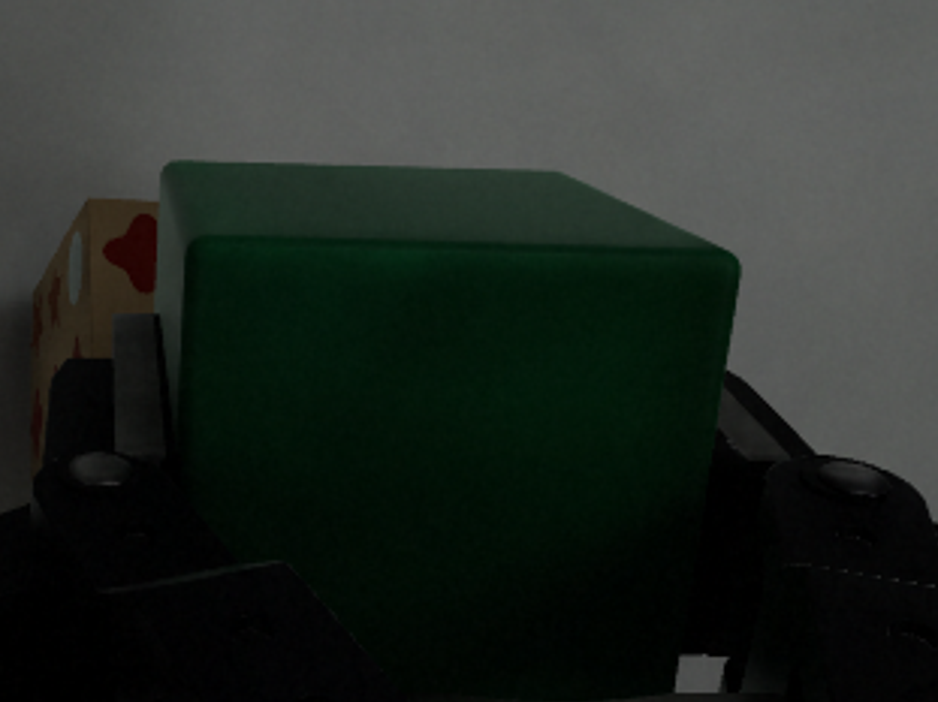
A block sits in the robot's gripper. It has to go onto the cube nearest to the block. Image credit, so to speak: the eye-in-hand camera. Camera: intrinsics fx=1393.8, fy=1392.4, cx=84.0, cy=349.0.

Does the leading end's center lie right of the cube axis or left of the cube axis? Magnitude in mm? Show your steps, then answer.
Leading end at [347, 358], cube at [265, 372]
Gap along the axis ≈ 32.6 mm
Pushed straight on, it lands at [263, 408]
Its miss has a component of 3.1 px left
Scale that way ≈ 6.36 px/mm
Offset = 3.1 / 6.36 = 0.5 mm
Answer: 0.5 mm left
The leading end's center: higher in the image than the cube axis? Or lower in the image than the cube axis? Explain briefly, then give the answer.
Leading end at [347, 358], cube at [265, 372]
Gap along the axis ≈ 32.6 mm
Pushed straight on, it lands at [263, 408]
Its miss has a component of 35.9 px down in the image
Scale that way ≈ 6.52 px/mm
Offset = 35.9 / 6.52 = 5.5 mm
Answer: Lower
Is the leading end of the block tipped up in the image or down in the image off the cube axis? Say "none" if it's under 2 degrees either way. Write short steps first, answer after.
Leading end at [347, 358]
30 mm back along its center line: [397, 437]
If it were straight, that would be at [455, 294]
The difference has a component of 136.6 px down in the image
At about 9.14 px/mm, that's 136.6 / 9.14 = 14.9 mm
Its rear end leans asin(14.9 / 30) = 30° that way, so its leading end points up in the image
Answer: Up
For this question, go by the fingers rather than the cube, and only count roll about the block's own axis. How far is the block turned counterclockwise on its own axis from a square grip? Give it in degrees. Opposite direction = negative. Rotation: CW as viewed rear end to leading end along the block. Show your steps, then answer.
Across its leading end, its midline runs from [152, 353] to [542, 363]
Square in the fingers, that would run from [152, 357] to [542, 358]
So it's rolled about 1° clockwise
Answer: -1
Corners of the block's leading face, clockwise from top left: [160, 158], [566, 169], [520, 542], [145, 533]
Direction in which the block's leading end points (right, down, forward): [0.00, -0.28, 0.96]
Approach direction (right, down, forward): [-0.21, 0.23, 0.95]
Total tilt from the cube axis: 32 degrees
